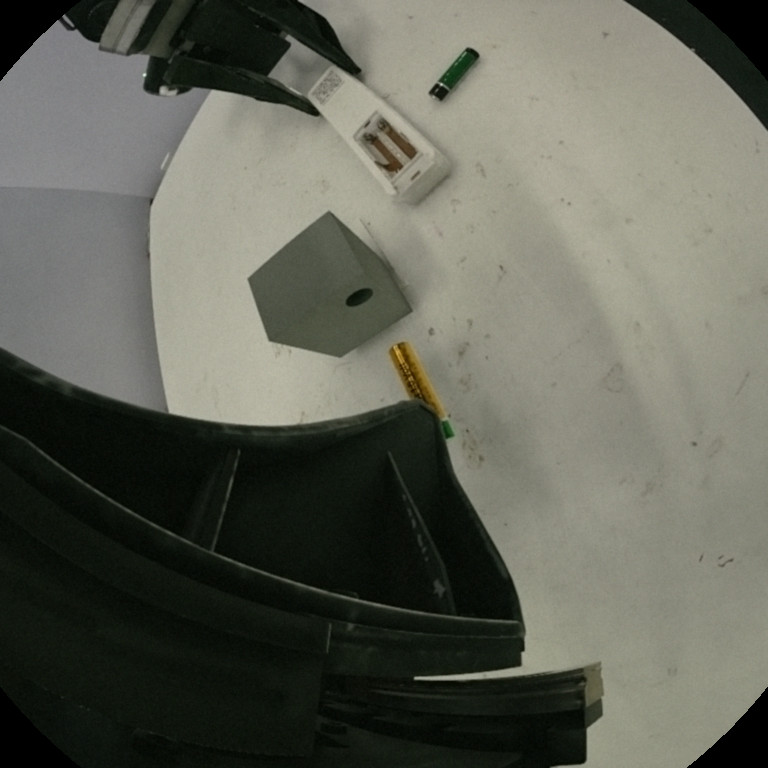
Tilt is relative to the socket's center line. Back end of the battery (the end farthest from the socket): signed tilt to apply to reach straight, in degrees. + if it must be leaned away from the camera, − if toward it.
9.5°
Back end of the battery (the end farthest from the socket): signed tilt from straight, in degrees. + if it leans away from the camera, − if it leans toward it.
-9.5°
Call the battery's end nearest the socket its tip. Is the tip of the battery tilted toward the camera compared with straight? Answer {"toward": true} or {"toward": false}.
{"toward": false}
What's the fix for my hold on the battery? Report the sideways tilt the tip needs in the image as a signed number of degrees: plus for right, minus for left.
-1.6°
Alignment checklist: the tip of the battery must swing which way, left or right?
left
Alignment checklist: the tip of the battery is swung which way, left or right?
right
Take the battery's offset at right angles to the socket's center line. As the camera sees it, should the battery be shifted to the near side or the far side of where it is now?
the near side
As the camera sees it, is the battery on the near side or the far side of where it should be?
the far side
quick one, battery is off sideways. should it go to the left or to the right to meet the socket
to the left
